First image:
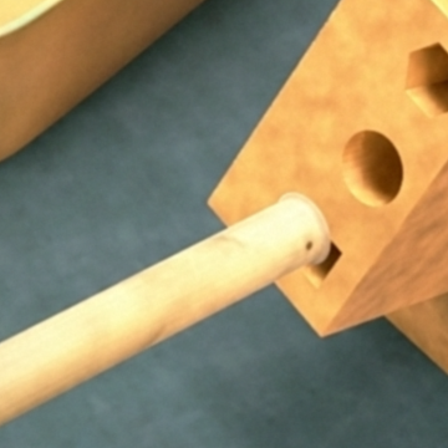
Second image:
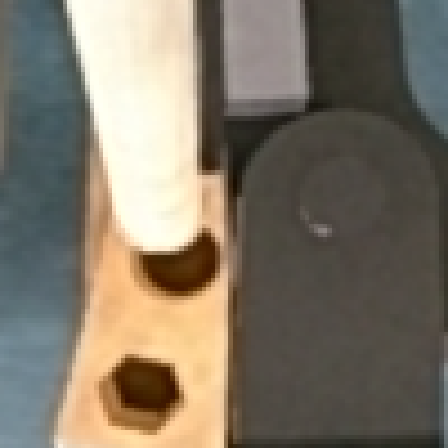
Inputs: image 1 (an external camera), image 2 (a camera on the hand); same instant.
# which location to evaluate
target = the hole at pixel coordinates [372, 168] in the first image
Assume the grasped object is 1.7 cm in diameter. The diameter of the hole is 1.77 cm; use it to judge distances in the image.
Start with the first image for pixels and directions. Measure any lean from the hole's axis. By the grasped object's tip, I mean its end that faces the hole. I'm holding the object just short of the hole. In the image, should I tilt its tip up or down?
Down
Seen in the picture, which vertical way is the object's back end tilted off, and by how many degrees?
Down, 8°
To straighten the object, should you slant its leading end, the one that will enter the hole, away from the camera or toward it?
away
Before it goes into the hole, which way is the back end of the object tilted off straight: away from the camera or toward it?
The back end is tilted 10° away from the camera.
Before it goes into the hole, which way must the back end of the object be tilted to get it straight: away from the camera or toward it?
The back end must be tilted 10° toward the camera.
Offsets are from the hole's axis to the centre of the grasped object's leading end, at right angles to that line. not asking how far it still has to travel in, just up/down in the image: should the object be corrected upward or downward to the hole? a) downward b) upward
b
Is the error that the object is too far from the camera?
Yes
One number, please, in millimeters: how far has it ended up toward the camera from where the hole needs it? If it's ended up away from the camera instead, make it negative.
-6.2 mm
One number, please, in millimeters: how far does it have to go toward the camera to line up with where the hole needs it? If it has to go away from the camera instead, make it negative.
+6.2 mm
